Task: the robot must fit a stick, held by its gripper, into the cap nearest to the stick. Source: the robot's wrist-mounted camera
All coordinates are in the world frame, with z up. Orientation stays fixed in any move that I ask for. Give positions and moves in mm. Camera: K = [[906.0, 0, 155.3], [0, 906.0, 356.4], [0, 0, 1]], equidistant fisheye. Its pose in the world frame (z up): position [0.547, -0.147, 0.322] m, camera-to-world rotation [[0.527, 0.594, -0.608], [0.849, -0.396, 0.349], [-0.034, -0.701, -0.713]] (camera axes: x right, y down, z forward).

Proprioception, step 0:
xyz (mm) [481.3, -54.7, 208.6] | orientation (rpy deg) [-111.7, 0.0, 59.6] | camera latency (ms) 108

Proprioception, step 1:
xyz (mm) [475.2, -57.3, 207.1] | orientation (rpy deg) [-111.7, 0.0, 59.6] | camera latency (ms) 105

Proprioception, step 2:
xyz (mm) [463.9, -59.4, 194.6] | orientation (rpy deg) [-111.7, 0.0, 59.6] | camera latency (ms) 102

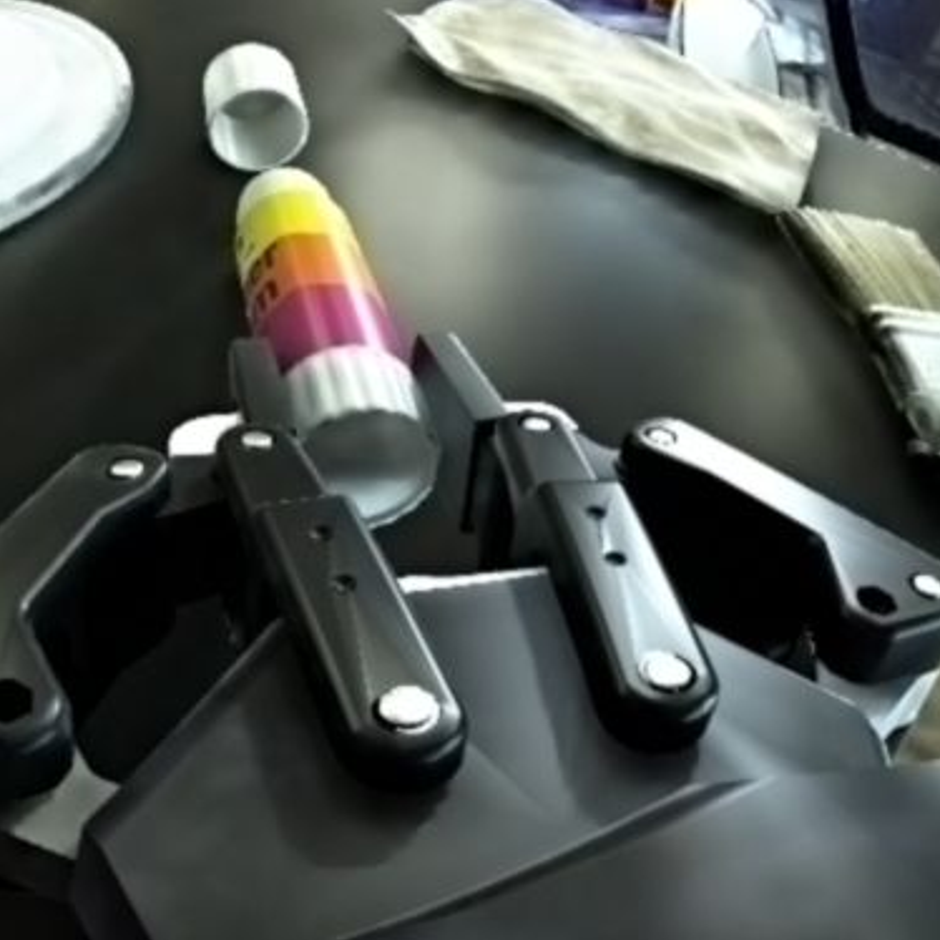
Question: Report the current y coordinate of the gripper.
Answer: -59.4 mm
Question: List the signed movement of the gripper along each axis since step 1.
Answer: [-11.3, -2.1, -12.5]
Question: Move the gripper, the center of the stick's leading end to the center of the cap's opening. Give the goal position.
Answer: [431.4, -43.1, 197.4]
